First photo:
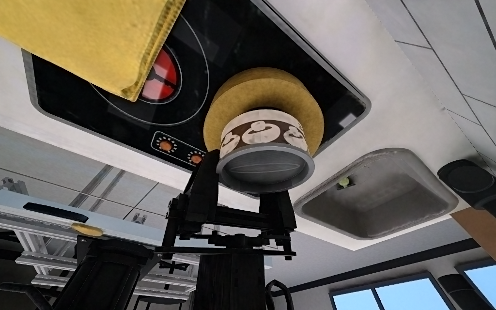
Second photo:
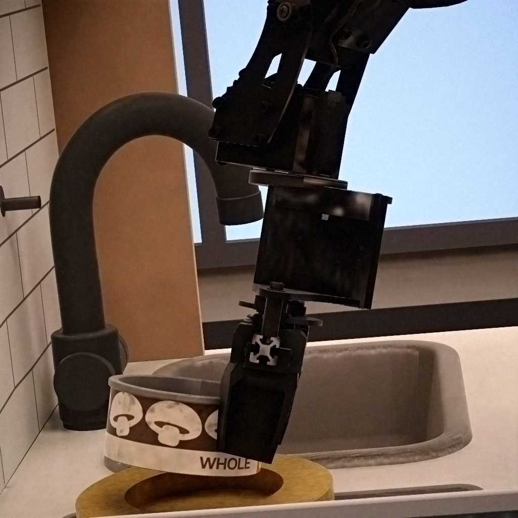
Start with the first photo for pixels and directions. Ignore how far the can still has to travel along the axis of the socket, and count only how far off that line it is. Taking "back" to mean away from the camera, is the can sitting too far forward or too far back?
too far forward

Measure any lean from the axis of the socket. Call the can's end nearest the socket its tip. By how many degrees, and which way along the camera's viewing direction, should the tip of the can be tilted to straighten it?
14.1° away from the camera

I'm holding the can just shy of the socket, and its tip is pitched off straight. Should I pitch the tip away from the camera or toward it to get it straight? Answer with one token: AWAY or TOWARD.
AWAY

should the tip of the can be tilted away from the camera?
yes
